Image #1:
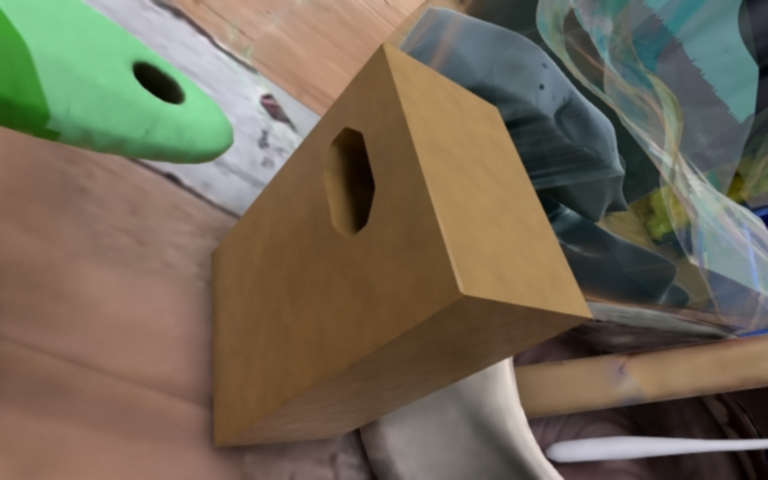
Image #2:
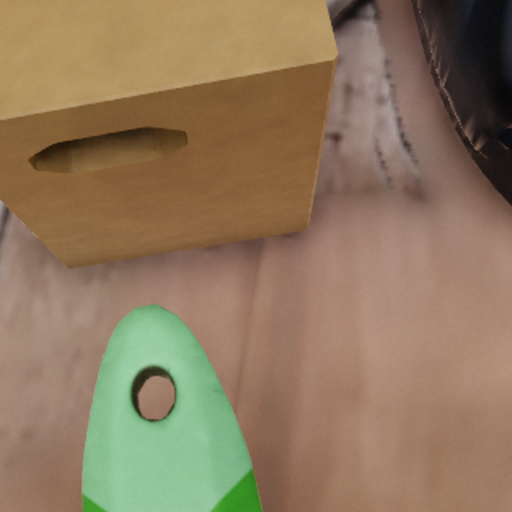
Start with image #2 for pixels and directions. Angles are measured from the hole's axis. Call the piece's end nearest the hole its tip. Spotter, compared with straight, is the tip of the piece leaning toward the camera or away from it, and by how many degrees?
Away from the camera, 9°

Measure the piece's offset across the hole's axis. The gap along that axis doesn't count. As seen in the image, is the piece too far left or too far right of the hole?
Too far right

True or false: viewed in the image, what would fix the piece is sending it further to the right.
False

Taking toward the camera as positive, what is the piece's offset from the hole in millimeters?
3.4 mm

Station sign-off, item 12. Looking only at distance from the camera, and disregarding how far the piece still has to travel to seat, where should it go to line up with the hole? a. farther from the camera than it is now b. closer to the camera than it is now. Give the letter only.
a
